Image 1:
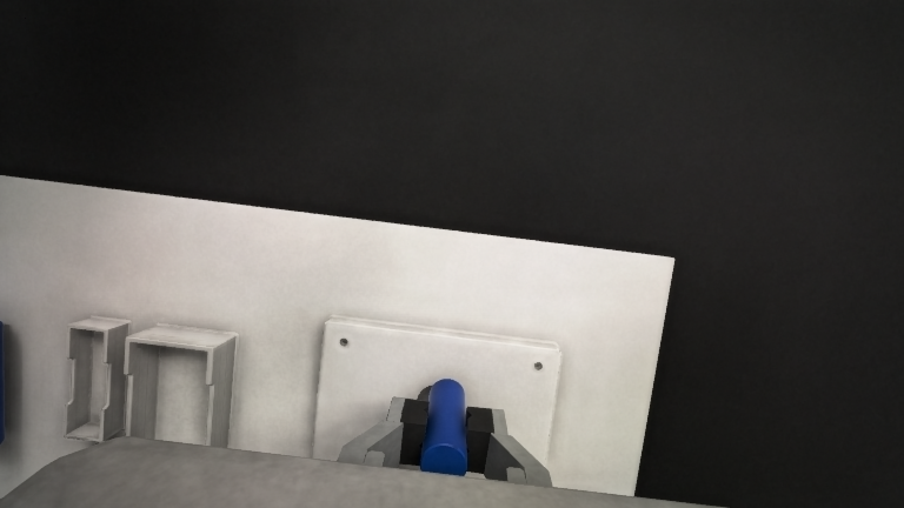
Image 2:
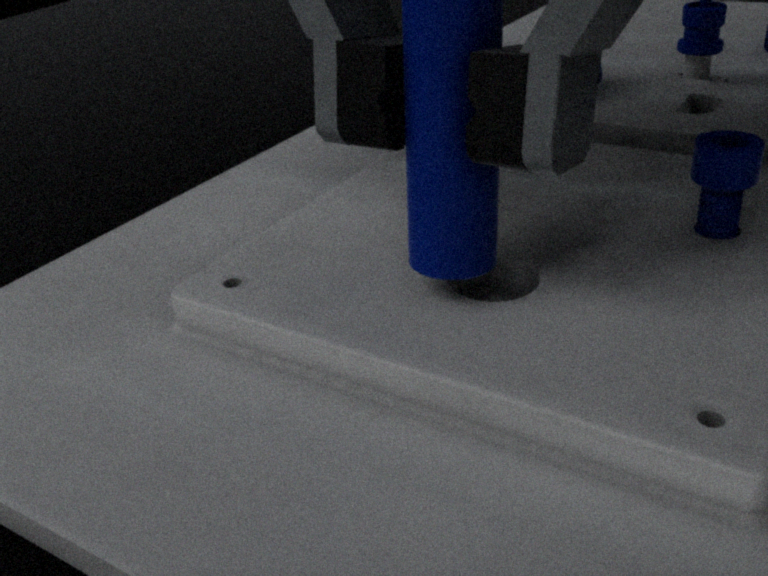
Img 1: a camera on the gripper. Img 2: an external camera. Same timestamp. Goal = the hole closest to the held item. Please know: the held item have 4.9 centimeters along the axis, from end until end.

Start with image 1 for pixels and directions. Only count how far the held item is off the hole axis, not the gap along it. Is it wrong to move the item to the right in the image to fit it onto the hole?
Yes
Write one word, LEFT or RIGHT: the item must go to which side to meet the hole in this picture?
LEFT
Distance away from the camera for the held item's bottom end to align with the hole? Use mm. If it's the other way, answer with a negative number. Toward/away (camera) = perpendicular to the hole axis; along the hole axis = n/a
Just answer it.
7
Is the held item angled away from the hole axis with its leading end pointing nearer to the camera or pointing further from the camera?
nearer
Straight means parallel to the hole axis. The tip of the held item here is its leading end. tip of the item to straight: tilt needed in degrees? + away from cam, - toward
+4°
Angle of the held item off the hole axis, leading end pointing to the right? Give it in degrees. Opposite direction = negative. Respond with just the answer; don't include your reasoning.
0
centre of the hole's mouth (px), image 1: [435, 403]
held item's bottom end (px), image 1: [447, 395]
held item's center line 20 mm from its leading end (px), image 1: [445, 419]
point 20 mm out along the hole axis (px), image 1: [432, 424]
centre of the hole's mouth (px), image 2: [493, 277]
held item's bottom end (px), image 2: [452, 262]
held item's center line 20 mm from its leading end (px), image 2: [452, 157]
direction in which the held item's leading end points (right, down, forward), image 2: [0.04, 0.90, 0.44]
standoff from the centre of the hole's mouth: 6 mm
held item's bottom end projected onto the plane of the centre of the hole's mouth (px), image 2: [453, 289]
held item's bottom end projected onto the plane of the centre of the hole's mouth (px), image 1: [447, 389]
